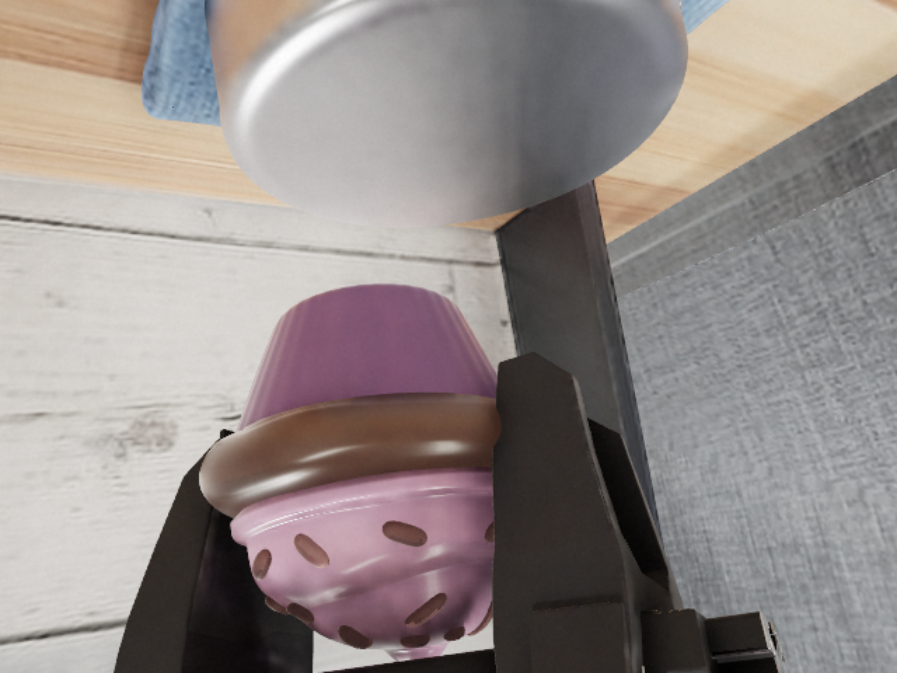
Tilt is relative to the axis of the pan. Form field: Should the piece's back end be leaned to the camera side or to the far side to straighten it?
The back end should be leaned 5° to the far side.
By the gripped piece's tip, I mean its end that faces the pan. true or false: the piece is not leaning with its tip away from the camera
false
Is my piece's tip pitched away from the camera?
Yes.
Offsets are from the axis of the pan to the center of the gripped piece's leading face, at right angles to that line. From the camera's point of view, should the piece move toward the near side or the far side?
Toward the far side.
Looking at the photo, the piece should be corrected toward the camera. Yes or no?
No
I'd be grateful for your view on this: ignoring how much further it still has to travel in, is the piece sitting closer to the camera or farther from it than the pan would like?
closer
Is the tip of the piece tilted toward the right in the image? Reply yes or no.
yes
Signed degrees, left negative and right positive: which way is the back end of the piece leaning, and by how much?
-2°
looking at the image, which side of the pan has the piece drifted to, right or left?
left
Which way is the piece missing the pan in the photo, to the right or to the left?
It's missing it to the left.
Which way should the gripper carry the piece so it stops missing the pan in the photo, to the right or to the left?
It should carry it to the right.
